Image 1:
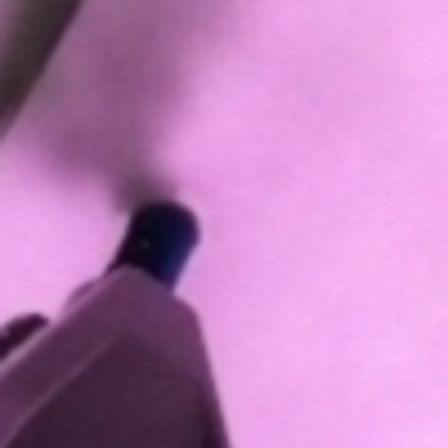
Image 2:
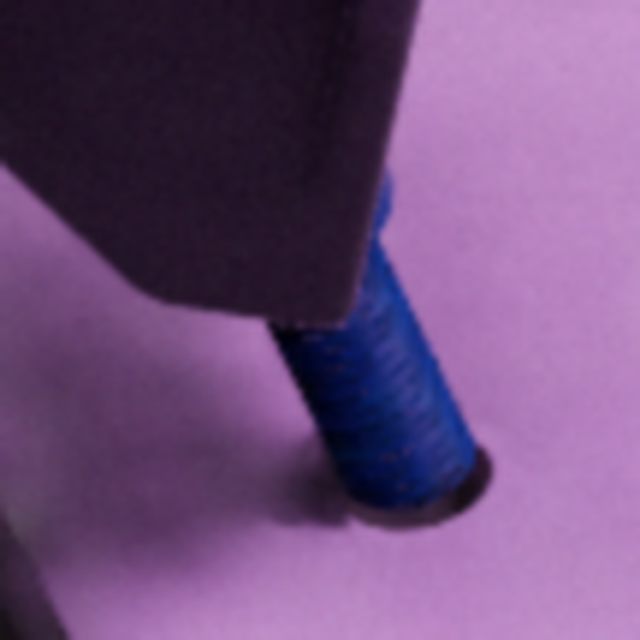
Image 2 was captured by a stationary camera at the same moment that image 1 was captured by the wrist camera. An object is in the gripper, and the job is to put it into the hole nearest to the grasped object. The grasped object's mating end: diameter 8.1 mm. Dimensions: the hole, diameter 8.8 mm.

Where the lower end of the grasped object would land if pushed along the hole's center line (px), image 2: [413, 478]
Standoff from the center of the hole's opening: 1 mm
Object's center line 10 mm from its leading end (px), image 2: [354, 347]
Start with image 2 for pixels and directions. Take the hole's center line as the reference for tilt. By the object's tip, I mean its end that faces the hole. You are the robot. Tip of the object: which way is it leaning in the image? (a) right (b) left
a
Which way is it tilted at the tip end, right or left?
right
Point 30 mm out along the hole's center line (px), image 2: [322, 72]
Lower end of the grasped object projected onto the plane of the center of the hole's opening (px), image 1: [163, 229]
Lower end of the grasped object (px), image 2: [411, 466]
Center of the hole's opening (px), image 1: [163, 231]
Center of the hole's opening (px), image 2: [417, 479]
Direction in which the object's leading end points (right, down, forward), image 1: [0.29, -0.49, 0.83]
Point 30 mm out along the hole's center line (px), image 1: [140, 391]
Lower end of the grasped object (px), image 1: [163, 233]
